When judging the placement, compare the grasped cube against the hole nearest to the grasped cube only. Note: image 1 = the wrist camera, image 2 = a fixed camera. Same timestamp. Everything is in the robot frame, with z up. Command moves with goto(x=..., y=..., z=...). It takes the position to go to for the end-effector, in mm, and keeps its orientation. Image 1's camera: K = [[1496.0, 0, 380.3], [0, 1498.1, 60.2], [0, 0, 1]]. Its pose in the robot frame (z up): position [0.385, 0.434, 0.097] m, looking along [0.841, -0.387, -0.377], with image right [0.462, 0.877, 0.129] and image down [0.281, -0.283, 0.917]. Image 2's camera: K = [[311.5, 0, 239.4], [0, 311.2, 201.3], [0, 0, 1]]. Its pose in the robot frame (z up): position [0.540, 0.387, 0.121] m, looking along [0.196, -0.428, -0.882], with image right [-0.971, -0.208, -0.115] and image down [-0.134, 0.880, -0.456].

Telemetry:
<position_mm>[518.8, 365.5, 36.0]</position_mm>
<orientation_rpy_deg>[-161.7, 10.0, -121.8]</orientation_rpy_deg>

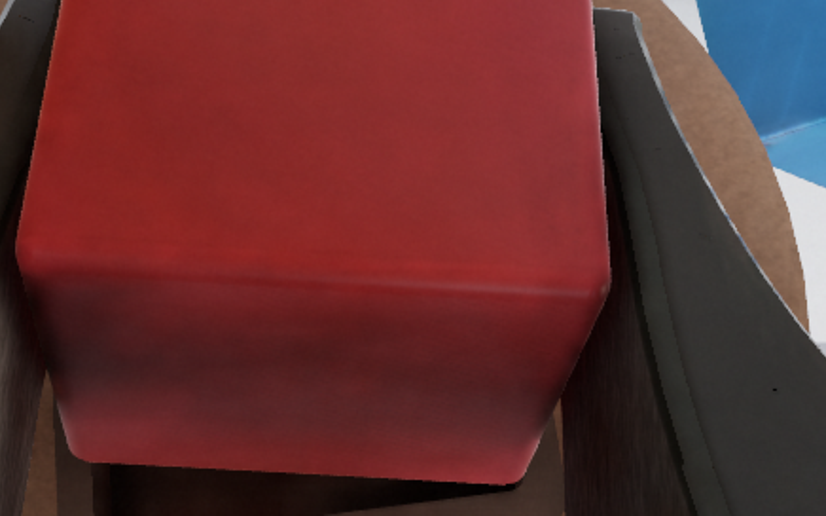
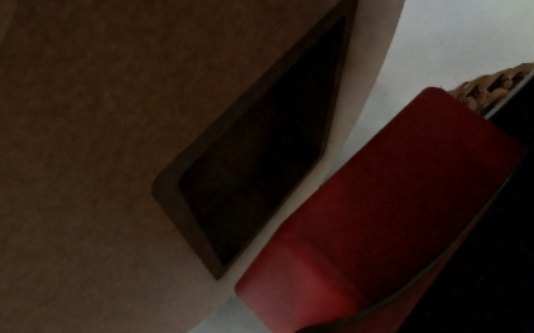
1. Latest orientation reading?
[-161.7, 10.0, -121.8]
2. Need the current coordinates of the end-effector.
[518.8, 365.5, 36.0]
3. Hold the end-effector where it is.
goto(x=518.8, y=365.5, z=36.0)
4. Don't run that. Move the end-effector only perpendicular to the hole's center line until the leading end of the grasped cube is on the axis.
goto(x=517.5, y=363.1, z=35.5)
